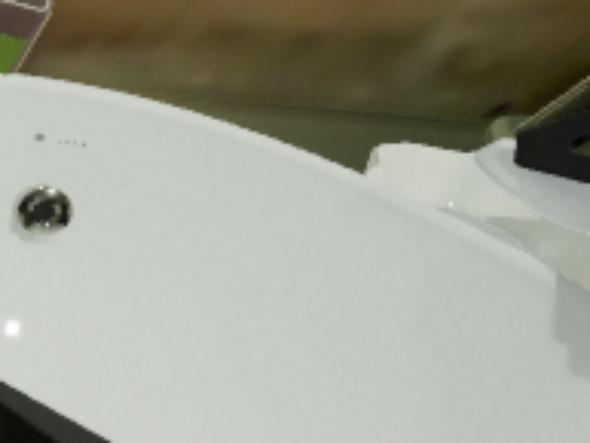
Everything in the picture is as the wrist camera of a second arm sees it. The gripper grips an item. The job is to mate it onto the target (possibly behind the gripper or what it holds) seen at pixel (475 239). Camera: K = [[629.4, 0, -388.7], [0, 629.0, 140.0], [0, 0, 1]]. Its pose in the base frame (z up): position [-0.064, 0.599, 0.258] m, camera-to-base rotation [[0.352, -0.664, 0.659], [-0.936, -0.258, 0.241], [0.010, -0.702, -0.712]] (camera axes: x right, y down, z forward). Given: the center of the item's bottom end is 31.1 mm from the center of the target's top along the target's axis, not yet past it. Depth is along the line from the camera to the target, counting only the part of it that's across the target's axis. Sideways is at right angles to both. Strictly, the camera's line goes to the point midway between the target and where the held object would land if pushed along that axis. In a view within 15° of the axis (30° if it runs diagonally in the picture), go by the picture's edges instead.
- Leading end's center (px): [527, 193]
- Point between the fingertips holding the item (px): [555, 161]
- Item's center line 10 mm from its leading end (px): [558, 179]
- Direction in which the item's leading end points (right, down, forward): [-0.28, 0.66, 0.69]
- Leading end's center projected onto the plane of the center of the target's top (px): [457, 237]
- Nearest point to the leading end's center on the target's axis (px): [548, 196]
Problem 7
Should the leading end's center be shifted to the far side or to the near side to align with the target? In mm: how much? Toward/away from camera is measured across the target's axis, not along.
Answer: Hard to tell from this view: somewhere between 4 mm to the far side and 14 mm to the far side. I'd look again from closer, or from another side.
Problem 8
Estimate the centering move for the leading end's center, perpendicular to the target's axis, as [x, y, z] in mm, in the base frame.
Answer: [1.5, -7.5, 0.0]
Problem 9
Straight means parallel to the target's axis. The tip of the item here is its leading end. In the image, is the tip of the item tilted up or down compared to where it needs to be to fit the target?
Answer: up
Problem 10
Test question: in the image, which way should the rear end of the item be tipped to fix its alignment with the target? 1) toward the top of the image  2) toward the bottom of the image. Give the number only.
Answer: 1
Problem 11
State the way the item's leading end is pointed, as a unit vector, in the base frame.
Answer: [-0.08, 0.26, -0.96]
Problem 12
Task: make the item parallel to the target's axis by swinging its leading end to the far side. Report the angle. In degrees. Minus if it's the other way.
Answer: 14.3
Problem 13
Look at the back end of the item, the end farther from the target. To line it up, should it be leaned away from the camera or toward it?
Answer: Toward it
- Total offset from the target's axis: 8 mm
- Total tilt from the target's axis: 16.0°
